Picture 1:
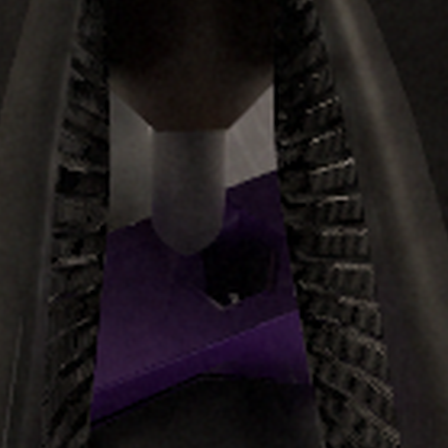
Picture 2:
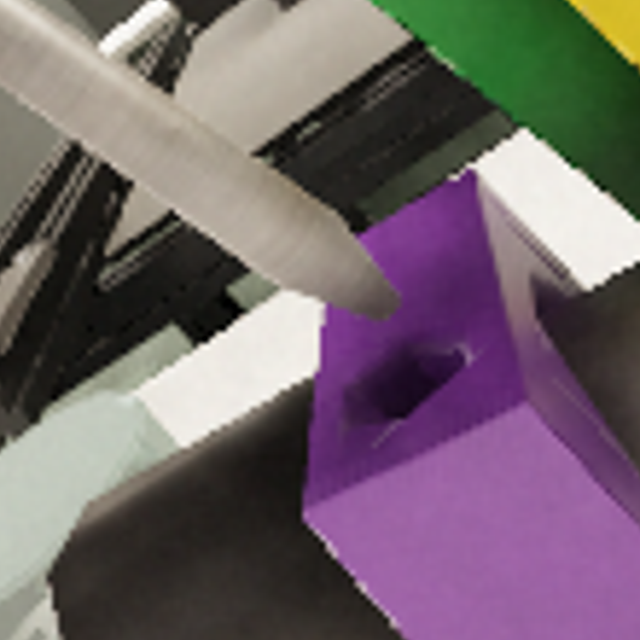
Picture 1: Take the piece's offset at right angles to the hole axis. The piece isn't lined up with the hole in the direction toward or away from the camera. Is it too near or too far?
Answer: Too far
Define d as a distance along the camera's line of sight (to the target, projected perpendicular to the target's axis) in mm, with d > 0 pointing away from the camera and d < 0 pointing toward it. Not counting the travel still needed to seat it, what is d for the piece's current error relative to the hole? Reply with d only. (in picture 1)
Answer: 0.8
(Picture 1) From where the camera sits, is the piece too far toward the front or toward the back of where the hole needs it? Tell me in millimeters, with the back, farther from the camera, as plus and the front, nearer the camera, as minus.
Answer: +0.8 mm
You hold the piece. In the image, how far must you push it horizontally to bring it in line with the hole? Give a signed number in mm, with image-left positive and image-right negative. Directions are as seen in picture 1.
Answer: -3.3 mm
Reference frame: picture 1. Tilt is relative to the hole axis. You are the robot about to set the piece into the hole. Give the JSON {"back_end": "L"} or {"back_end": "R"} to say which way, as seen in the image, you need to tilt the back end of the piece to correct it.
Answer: {"back_end": "L"}
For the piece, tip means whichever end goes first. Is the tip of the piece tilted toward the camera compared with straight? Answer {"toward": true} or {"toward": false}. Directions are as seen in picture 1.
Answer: {"toward": false}
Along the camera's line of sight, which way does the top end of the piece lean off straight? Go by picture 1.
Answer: Toward the camera
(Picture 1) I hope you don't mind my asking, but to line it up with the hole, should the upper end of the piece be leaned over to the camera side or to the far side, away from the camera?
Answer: Far side
